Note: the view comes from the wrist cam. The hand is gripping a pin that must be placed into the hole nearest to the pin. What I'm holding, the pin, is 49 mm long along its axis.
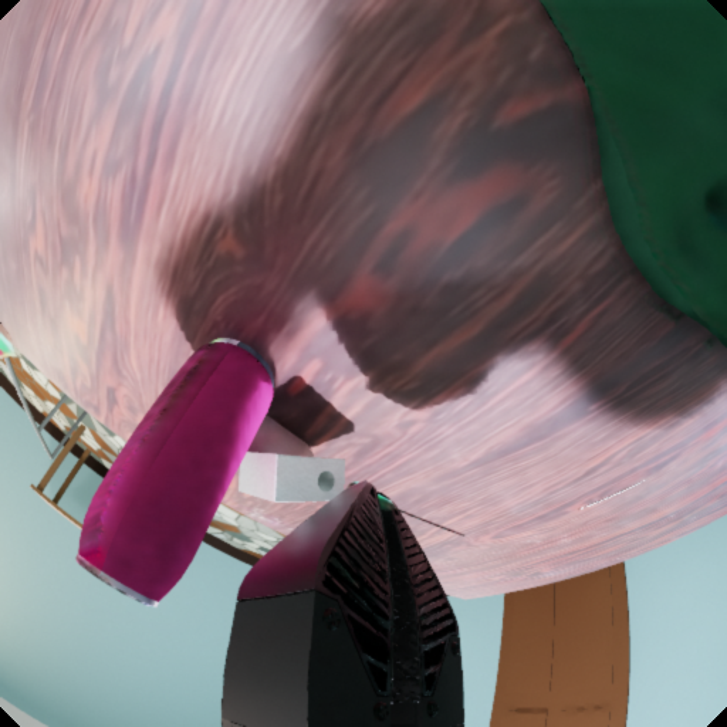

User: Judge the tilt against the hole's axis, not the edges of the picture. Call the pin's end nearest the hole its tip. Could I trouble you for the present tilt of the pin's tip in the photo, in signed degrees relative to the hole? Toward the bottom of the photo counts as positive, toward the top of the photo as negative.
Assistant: -11°
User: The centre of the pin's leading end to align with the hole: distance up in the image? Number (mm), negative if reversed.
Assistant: +2.1
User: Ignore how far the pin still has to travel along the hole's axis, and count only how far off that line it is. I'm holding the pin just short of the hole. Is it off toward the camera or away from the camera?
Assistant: It's off toward the camera.
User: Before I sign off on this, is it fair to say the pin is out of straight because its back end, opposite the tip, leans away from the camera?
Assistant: No
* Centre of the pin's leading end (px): x=353, y=490
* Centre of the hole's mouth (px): x=326, y=481
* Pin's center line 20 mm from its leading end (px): x=389, y=506
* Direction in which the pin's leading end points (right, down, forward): [-0.58, 0.03, 0.81]
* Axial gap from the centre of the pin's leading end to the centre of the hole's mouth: 22.8 mm
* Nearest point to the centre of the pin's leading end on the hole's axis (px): x=364, y=485
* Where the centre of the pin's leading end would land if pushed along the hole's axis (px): x=316, y=485
